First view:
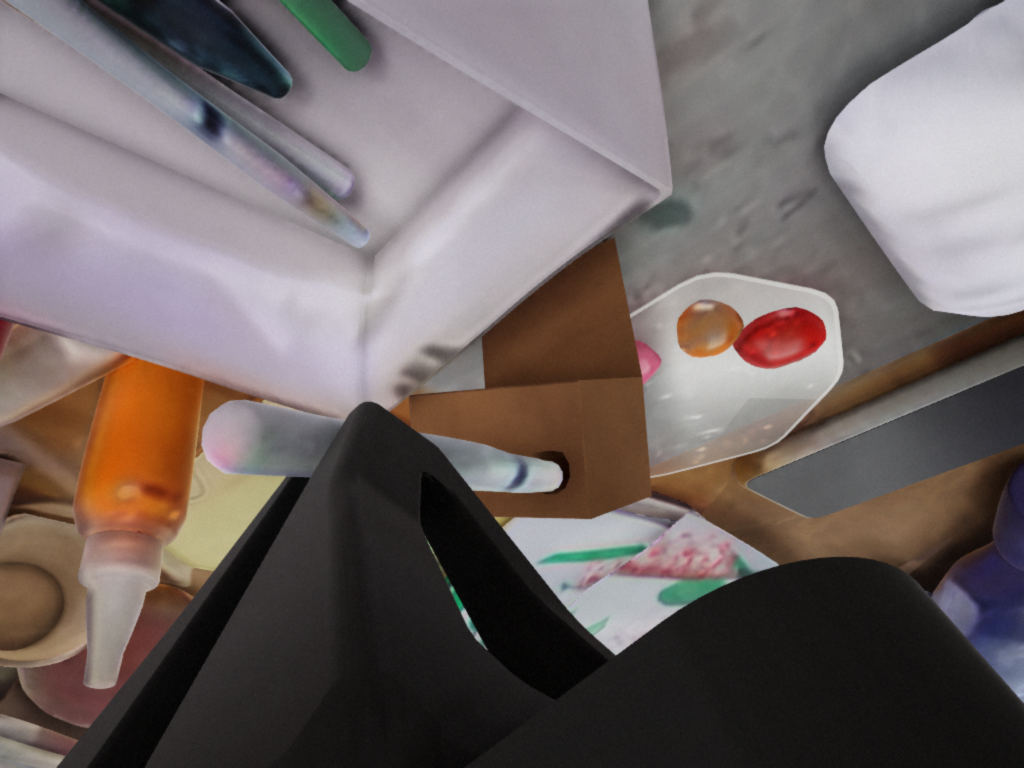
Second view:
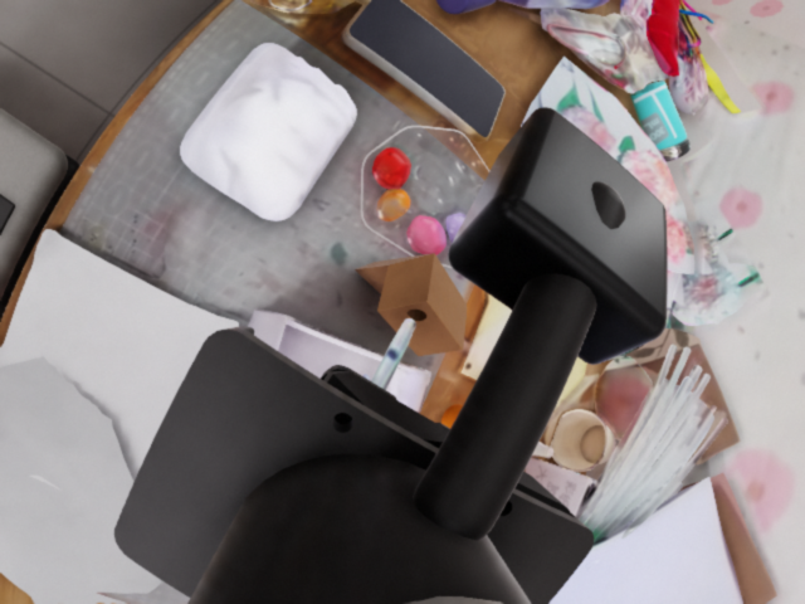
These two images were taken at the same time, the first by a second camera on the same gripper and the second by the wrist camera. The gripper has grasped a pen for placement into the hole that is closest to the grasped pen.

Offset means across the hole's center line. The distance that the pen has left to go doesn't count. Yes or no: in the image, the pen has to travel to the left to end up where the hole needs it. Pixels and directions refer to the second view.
No

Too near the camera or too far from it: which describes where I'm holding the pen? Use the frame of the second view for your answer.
Too near the camera.

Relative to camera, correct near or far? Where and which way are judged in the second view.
Far

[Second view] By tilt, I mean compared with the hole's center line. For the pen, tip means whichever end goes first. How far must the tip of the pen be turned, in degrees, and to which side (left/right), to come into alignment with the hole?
13 degrees, left

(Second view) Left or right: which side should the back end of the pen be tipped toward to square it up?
Right

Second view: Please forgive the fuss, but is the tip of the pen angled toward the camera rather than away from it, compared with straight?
No

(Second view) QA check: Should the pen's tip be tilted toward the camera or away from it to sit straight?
The tip should be tilted 3° toward the camera.

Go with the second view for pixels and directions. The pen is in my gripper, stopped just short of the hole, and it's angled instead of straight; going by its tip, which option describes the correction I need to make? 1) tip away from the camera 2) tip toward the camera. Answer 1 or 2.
2
